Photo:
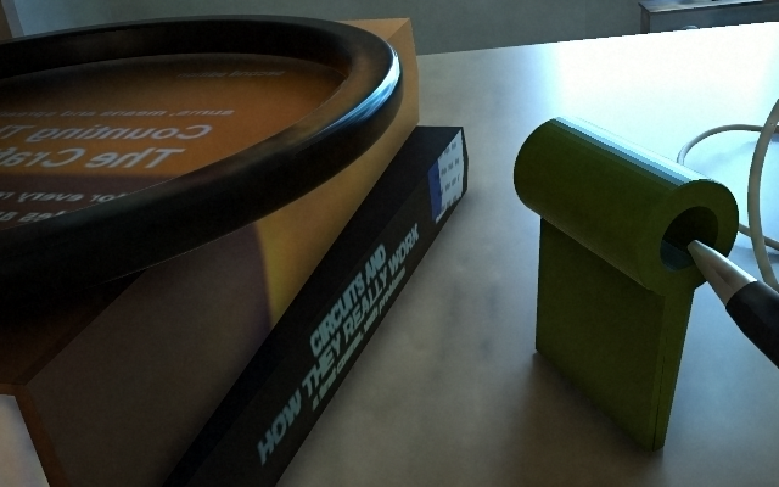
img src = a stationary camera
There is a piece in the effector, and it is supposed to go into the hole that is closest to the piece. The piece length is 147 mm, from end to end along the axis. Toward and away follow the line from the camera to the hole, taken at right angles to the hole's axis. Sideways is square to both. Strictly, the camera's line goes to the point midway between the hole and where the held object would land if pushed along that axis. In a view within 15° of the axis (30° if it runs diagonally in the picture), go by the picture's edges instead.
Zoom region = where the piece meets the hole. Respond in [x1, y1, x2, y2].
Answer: [609, 200, 779, 370]
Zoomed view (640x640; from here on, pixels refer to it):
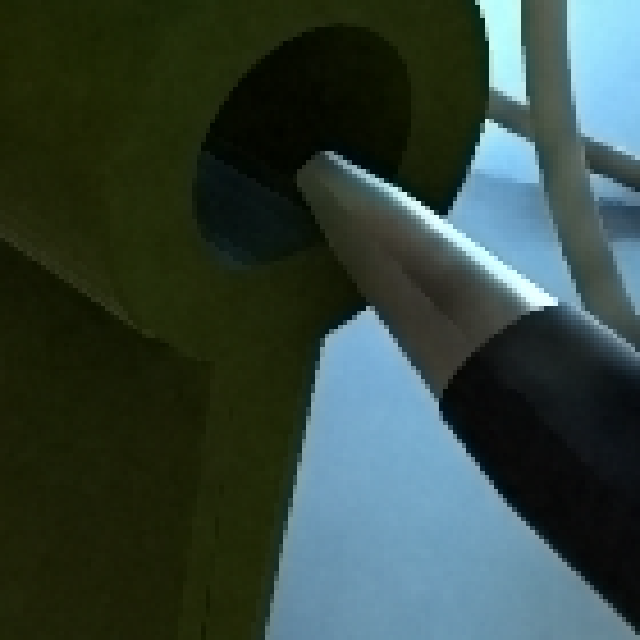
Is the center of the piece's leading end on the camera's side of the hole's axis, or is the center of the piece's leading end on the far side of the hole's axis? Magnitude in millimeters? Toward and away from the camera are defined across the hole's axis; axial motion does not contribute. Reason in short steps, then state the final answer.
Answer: Leading end at (315, 168), hole at (304, 152)
Gap along the axis ≈ 1.7 mm
Pushed straight in, it lands at (294, 156)
Its miss has a component of 5.8 px towards the camera
Scale that way ≈ 11.85 px/mm
Offset = 5.8 / 11.85 = 0.5 mm
Final answer: camera's side, 0.5 mm
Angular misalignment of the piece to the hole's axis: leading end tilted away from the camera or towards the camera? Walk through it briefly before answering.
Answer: If it were straight, the piece would be seen about 49° from end-on
It's seen about 64° from end-on
Its rear end leans 64 - 49 = 15° away from the camera, so its leading end points towards the camera
Final answer: towards
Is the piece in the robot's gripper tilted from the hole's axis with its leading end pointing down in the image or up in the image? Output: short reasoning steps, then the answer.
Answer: Leading end at (315, 168)
20 mm back along its center line: (558, 417)
If it were straight, that would be at (581, 319)
The difference has a component of 97.3 px down in the image
At about 19.27 px/mm, that's 97.3 / 19.27 = 5.0 mm
Its rear end leans asin(5.0 / 20) = 14° that way, so its leading end points up in the image
Final answer: up
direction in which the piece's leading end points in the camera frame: [-0.42, -0.66, 0.62]
